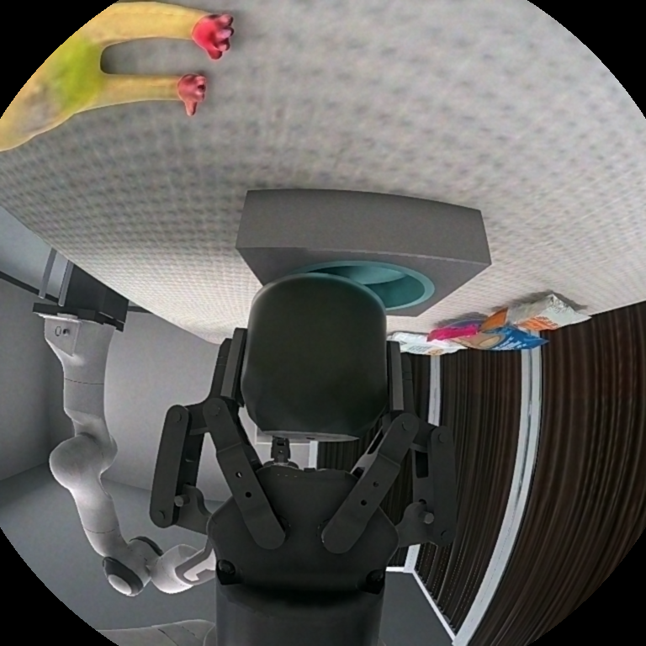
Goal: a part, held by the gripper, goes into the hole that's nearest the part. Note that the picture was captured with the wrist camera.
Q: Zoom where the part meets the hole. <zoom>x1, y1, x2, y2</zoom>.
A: <zoom>140, 170, 460, 490</zoom>
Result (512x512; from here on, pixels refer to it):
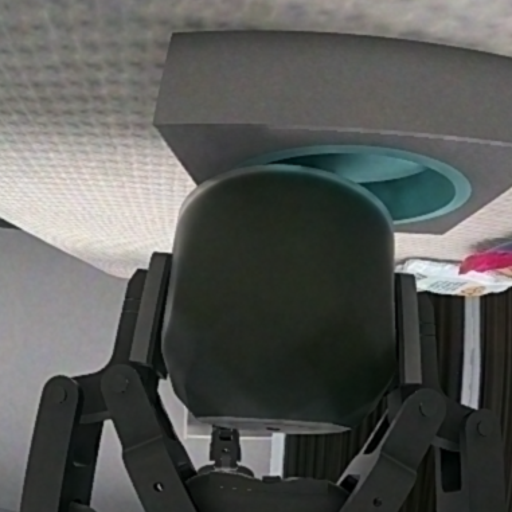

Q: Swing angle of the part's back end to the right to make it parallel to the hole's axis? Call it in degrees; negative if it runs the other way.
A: -1.3

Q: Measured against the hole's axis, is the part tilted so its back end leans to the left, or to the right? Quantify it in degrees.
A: right, 1.3°

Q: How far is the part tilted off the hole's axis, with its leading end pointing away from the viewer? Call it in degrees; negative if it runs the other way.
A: 19.3

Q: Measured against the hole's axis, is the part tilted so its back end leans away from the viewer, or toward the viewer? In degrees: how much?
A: toward, 19.3°

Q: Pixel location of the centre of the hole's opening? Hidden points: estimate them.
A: (345, 196)

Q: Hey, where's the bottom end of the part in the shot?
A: (284, 235)

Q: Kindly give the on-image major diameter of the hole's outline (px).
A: 218 px

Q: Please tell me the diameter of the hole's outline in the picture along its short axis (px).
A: 70 px

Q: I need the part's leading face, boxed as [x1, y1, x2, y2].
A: [178, 164, 393, 281]

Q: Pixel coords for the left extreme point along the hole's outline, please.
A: (237, 193)

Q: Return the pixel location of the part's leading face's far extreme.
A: (288, 281)

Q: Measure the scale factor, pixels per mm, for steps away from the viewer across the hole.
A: 0.9

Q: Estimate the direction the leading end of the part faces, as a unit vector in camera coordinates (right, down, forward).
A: [0.04, -0.86, 0.50]

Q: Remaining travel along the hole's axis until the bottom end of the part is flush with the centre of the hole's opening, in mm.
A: 14.7 mm

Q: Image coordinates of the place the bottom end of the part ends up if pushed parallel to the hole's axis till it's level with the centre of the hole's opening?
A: (286, 196)
